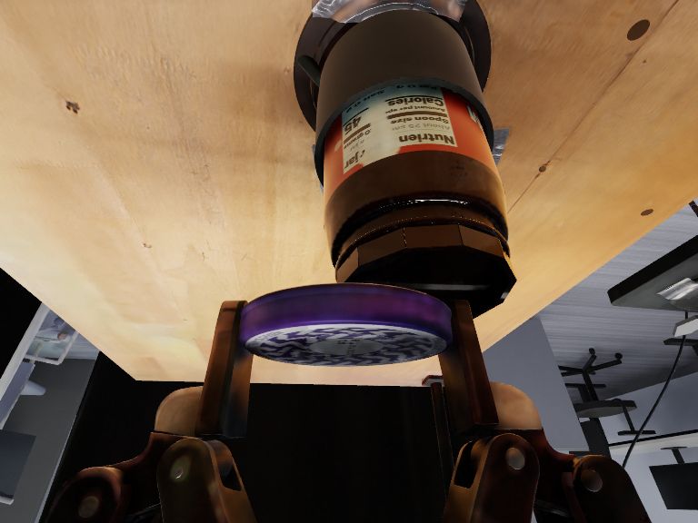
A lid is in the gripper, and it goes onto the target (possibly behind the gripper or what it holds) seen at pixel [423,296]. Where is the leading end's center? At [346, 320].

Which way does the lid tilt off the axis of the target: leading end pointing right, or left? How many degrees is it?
2° right

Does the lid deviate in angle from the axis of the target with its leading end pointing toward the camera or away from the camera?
Toward

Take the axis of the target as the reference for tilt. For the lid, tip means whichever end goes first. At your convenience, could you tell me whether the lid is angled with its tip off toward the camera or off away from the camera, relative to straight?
Toward

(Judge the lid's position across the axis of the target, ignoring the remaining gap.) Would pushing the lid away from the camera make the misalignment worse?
No

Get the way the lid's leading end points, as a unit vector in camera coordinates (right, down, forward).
[0.00, -0.90, 0.43]

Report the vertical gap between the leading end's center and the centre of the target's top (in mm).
8.8

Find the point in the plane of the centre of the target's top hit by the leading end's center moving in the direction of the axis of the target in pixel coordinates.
[345, 297]
